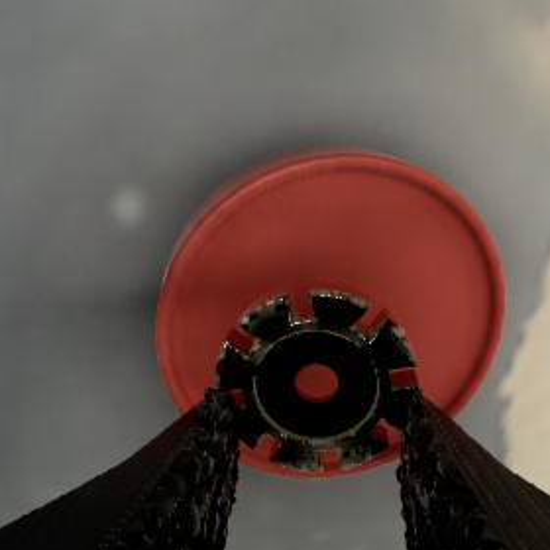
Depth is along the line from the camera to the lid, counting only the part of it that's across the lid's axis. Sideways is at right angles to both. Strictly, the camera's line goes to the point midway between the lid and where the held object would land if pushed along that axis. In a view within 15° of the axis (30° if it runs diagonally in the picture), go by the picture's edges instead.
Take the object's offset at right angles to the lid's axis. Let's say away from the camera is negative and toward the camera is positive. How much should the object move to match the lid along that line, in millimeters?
-12.0 mm
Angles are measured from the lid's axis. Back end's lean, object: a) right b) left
b
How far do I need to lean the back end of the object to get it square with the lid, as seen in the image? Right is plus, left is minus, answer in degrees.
10°
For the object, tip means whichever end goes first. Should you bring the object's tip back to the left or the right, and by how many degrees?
The left, 10°
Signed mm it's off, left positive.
7.9 mm
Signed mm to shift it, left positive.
-7.9 mm
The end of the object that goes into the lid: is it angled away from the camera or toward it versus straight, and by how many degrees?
Away from the camera, 11°
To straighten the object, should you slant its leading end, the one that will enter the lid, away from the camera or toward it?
toward
